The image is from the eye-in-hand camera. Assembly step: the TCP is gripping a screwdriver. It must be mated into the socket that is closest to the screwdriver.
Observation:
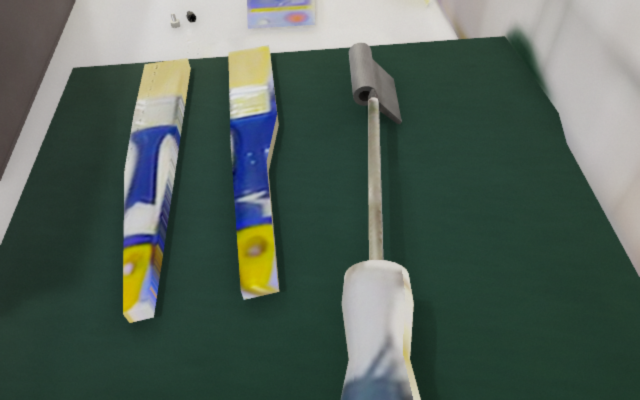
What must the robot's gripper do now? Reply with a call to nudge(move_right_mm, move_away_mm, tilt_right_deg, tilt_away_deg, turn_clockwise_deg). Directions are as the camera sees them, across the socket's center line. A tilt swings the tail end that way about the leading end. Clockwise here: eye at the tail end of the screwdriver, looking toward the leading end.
nudge(-4.7, 5.4, 4, 0, 0)
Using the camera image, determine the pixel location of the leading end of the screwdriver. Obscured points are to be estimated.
[373, 90]
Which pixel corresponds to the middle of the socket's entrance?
[365, 96]
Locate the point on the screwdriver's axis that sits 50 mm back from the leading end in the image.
[375, 153]
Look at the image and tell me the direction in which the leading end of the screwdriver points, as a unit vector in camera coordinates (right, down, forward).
[0.05, -0.78, 0.63]
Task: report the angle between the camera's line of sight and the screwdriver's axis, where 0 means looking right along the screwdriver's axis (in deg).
38°
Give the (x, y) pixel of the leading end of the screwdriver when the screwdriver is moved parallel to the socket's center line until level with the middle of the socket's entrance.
[372, 87]
